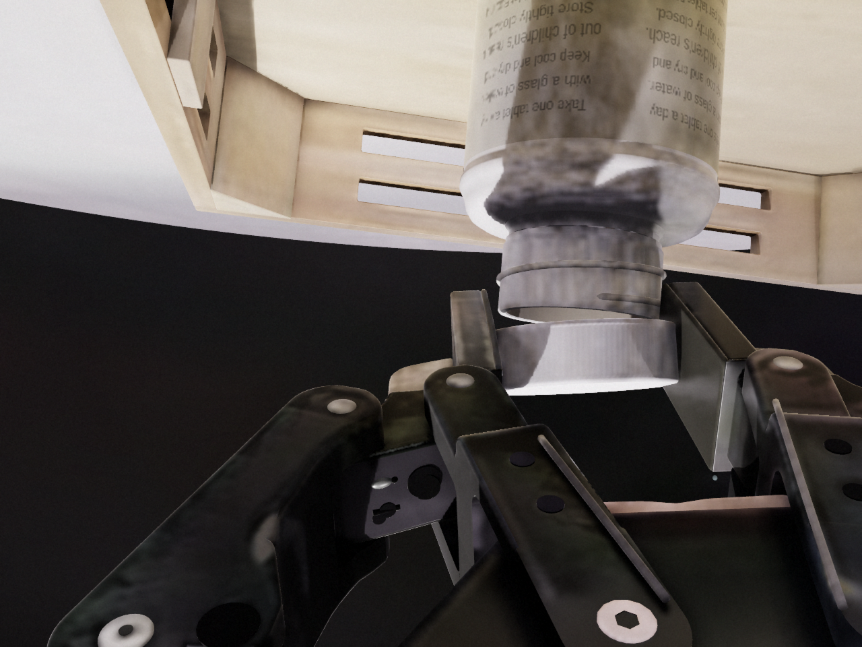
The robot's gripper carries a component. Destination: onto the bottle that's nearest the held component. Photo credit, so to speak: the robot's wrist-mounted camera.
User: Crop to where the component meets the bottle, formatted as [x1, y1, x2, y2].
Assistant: [430, 140, 780, 490]
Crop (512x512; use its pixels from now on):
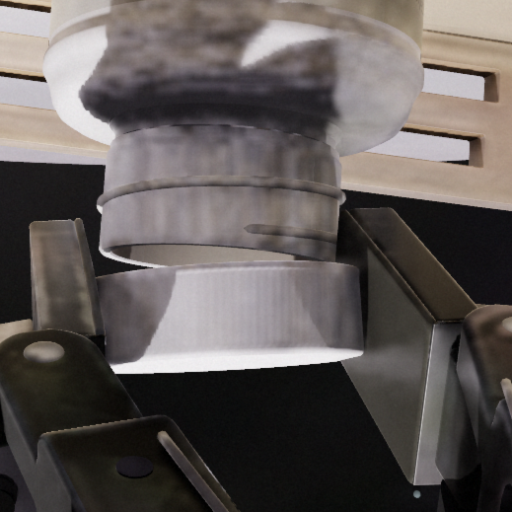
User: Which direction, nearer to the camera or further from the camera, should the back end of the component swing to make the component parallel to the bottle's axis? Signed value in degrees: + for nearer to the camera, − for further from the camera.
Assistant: -1
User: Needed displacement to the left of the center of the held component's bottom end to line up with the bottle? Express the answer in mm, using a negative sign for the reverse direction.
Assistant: -0.3
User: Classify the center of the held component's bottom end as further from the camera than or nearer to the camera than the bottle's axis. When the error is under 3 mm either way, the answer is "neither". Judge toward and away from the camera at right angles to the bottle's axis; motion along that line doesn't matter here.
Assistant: Nearer
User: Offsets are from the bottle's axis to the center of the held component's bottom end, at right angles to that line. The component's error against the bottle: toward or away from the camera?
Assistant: Toward
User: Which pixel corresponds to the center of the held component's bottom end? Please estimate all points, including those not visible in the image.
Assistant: x=211, y=281
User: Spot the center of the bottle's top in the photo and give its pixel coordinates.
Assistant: x=215, y=260
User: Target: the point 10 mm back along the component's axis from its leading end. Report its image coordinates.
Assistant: x=216, y=353
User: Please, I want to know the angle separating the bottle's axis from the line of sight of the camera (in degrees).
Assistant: 83°
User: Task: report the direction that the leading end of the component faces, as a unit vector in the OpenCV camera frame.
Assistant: [-0.04, -0.99, 0.14]
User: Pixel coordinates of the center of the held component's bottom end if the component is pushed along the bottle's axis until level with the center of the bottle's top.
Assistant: x=214, y=249
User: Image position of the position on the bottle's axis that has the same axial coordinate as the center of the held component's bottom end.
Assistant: x=213, y=291
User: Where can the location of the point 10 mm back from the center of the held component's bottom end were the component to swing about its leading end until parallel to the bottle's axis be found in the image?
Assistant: x=206, y=353
